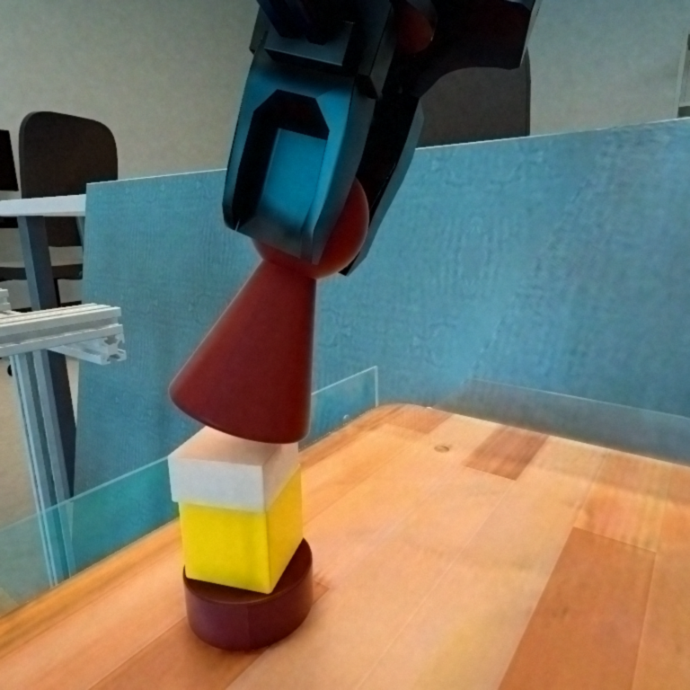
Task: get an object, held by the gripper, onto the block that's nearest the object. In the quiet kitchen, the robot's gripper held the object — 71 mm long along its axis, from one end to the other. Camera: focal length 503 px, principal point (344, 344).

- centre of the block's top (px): (236, 439)
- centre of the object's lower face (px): (239, 412)
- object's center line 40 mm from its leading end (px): (289, 273)
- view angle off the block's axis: 66.2 degrees
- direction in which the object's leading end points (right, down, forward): [-0.35, 0.93, 0.13]
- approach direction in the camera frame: [0.01, 0.97, 0.24]
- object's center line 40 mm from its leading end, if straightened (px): (230, 264)
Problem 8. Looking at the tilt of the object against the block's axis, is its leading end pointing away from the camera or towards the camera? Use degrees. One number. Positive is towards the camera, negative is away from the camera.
+1.0
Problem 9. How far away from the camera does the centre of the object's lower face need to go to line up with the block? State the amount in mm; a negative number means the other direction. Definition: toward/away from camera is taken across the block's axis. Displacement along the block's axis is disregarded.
+8.8
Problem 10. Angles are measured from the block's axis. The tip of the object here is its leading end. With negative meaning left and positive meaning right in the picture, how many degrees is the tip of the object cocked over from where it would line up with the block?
-22.2°
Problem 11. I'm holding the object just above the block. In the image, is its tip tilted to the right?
No
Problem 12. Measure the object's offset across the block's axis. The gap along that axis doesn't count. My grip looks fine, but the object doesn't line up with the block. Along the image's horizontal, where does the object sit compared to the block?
To the right of it.
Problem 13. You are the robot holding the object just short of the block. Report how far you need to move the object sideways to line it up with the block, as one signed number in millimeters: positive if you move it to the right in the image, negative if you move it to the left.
-1.4 mm
